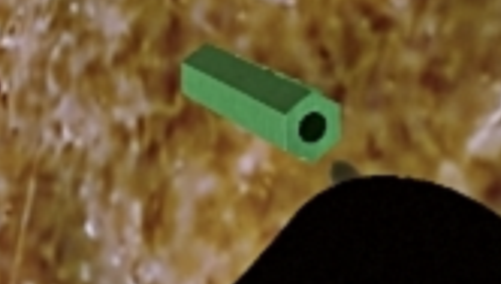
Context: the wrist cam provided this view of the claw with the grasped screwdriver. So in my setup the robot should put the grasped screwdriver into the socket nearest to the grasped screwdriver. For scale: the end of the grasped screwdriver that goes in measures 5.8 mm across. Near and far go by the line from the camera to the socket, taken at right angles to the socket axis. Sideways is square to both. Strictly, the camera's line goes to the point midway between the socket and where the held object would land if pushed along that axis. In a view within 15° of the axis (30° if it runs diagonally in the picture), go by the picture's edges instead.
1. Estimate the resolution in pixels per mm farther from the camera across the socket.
4.2
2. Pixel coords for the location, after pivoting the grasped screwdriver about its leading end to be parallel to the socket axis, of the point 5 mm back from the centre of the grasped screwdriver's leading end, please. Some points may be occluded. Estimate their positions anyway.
(349, 171)
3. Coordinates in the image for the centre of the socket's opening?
(312, 127)
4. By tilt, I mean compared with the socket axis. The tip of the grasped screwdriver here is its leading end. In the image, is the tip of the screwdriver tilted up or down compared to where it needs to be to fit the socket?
up
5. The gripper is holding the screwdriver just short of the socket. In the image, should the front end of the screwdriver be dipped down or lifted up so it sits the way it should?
down
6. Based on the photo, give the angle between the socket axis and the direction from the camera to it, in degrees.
36
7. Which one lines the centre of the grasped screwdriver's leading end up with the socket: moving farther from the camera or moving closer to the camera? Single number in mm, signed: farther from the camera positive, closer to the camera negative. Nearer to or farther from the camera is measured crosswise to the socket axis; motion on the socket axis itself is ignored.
-3
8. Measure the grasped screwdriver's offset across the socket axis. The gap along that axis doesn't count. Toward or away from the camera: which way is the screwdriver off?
Away from the camera
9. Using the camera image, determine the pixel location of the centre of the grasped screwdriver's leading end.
(334, 163)
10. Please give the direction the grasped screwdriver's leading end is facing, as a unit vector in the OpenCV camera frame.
[-0.11, -0.10, 0.99]
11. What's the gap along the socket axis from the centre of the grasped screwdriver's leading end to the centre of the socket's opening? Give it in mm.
7 mm
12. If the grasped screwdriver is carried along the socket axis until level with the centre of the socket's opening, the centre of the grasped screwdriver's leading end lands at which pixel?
(314, 152)
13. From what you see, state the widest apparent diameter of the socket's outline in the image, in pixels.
33
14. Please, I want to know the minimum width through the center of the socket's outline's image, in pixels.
27
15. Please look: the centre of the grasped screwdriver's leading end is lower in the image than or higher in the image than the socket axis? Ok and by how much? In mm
4 mm lower
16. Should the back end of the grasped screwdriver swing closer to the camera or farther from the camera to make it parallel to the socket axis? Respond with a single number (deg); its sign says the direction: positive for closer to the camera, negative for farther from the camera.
-20
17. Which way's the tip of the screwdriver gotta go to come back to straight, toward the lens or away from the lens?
Toward
